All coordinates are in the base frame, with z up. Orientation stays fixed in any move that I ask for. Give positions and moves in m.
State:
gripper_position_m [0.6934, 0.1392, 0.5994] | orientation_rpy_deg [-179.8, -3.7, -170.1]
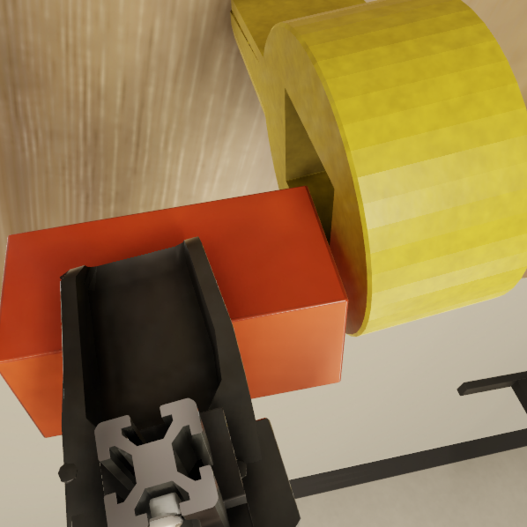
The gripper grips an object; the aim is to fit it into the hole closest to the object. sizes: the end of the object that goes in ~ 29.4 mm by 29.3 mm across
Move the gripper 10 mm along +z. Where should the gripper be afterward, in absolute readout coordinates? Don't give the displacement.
[0.6934, 0.1392, 0.6094]
